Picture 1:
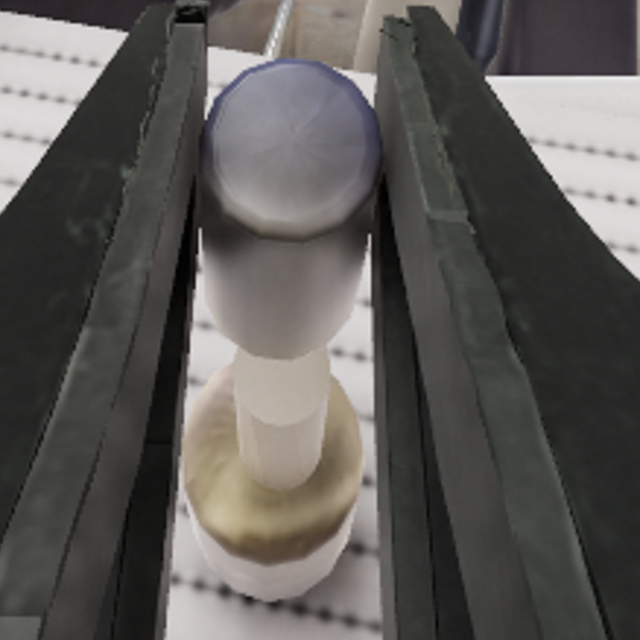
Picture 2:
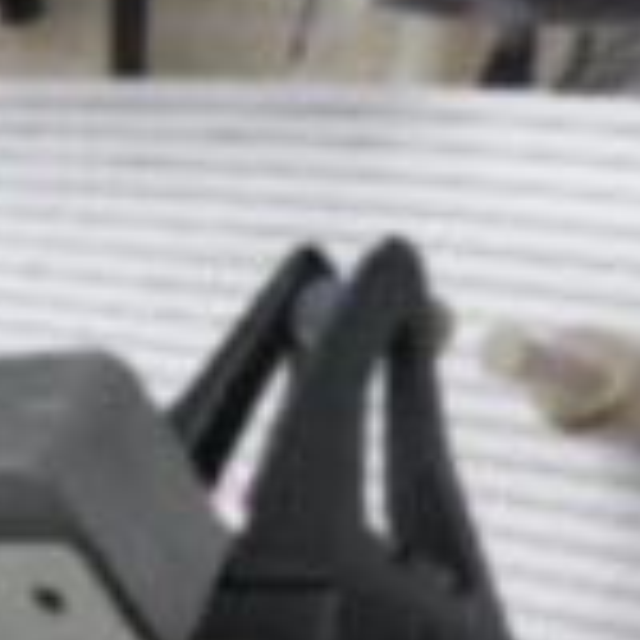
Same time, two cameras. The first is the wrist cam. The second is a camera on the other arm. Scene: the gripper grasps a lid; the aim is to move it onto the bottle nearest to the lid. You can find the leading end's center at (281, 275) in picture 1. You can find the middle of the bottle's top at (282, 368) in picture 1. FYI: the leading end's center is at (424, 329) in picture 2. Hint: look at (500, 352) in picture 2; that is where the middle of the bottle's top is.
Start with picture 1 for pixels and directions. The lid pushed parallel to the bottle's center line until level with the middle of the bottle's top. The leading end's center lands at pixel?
(280, 370)
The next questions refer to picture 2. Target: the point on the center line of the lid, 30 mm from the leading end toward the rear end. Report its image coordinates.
(344, 317)
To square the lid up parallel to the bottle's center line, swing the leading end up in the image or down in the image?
down
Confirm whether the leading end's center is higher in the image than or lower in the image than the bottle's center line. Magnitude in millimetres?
lower, 0.3 mm
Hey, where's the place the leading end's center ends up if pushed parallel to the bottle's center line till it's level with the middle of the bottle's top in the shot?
(499, 353)
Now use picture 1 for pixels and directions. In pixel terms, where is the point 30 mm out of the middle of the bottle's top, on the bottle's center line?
(282, 279)
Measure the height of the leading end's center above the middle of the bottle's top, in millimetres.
31.9 mm
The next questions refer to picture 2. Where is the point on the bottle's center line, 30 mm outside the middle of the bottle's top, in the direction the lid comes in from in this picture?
(429, 329)
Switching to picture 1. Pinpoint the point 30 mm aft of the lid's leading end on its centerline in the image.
(288, 177)
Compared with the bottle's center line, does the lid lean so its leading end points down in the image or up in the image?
up
